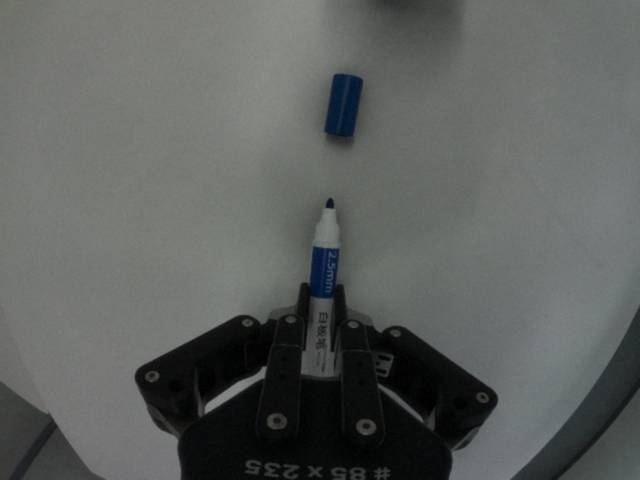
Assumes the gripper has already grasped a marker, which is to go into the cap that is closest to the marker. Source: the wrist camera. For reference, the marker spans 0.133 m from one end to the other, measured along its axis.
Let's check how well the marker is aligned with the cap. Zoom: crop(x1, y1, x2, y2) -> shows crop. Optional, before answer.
crop(250, 120, 400, 270)
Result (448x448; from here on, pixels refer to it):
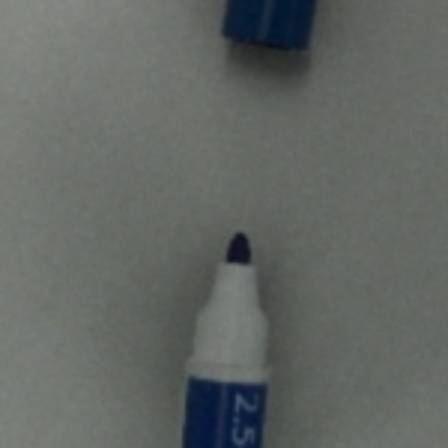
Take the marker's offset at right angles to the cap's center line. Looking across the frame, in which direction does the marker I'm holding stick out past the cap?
To the right.
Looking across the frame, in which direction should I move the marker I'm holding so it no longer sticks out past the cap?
To the left.
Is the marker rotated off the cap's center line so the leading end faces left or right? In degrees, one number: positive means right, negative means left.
-5
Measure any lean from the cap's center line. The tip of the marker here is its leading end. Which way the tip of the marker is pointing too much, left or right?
It points too much to the left.
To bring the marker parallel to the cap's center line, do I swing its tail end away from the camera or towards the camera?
away
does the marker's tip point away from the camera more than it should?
yes
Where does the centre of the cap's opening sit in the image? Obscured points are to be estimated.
(264, 44)
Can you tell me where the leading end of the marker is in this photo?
(240, 232)
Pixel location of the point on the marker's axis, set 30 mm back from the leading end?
(225, 394)
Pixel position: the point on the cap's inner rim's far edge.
(264, 46)
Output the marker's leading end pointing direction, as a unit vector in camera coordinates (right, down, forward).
[0.09, -0.99, -0.07]
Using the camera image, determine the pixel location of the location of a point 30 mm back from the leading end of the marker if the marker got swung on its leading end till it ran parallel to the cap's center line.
(213, 383)
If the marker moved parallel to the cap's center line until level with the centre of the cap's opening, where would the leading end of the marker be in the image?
(274, 46)
